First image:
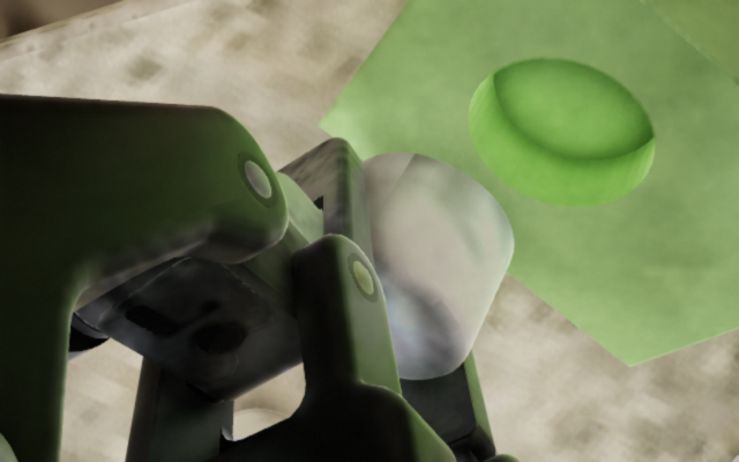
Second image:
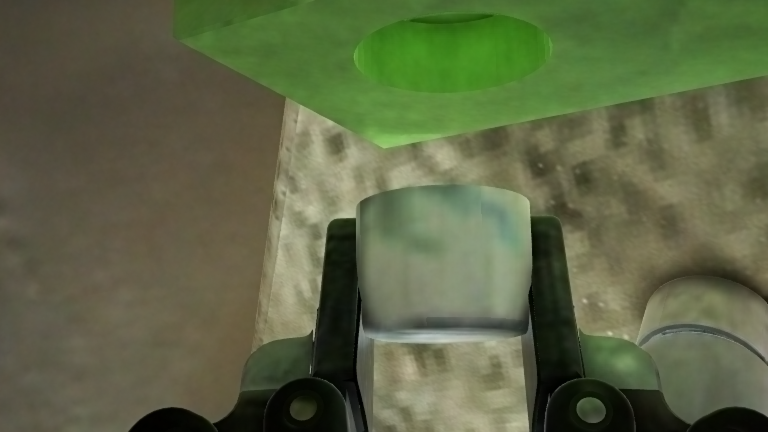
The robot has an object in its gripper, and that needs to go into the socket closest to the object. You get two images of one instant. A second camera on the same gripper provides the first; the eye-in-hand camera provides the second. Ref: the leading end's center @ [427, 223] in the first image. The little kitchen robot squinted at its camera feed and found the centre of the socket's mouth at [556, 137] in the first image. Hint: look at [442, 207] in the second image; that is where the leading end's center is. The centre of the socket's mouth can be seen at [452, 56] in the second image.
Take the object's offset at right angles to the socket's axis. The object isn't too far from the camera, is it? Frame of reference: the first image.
Yes, it is.
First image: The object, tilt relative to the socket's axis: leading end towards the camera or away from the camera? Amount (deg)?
away, 1°
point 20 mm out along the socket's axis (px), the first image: [520, 216]
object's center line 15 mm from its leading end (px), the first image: [390, 287]
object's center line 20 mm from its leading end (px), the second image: [445, 320]
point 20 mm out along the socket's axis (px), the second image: [456, 173]
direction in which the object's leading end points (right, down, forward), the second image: [-0.01, -0.97, 0.24]
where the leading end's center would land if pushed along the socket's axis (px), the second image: [438, 93]
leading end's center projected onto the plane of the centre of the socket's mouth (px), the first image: [471, 144]
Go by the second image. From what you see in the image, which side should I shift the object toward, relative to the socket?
The right
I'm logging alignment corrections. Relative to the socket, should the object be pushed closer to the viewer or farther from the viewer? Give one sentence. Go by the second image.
It should be pushed closer to the viewer.
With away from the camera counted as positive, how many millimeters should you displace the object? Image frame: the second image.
-16.5 mm
